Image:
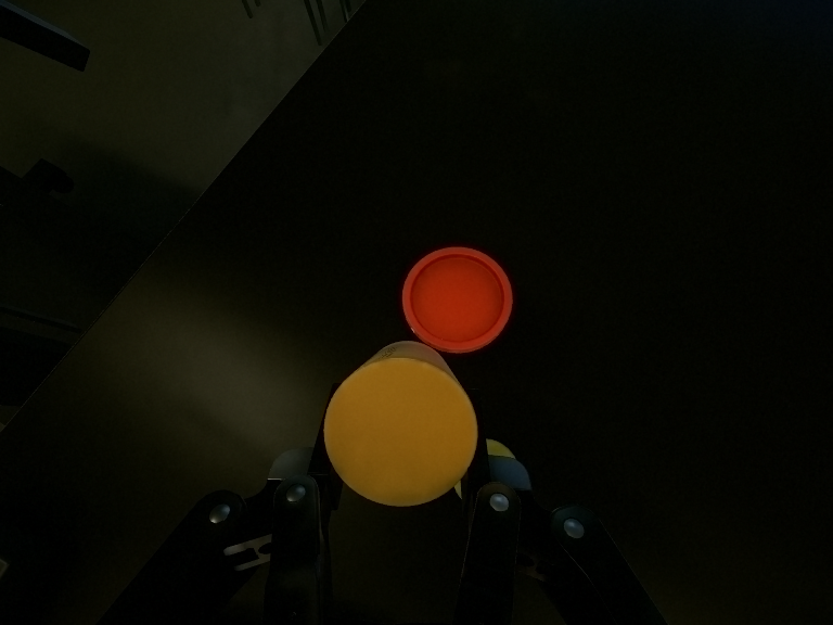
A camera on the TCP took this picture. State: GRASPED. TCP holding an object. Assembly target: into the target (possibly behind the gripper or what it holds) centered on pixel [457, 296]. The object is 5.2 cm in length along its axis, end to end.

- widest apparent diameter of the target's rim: 94 px
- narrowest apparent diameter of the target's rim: 87 px
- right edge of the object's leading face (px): (451, 382)
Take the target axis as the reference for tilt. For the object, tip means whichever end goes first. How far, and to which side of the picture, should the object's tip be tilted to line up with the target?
2° to the right
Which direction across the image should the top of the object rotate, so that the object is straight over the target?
Left
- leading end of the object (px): (407, 383)
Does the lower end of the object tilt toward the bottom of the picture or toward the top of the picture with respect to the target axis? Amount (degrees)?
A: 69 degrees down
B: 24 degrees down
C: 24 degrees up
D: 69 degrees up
C
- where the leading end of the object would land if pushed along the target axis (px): (409, 386)
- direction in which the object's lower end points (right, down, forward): [0.02, -0.11, 0.99]
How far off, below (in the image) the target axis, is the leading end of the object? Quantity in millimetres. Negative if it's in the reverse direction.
44
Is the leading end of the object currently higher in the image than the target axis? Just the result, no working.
no
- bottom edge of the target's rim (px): (458, 341)
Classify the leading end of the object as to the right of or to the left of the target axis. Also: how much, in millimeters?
left, 23 mm
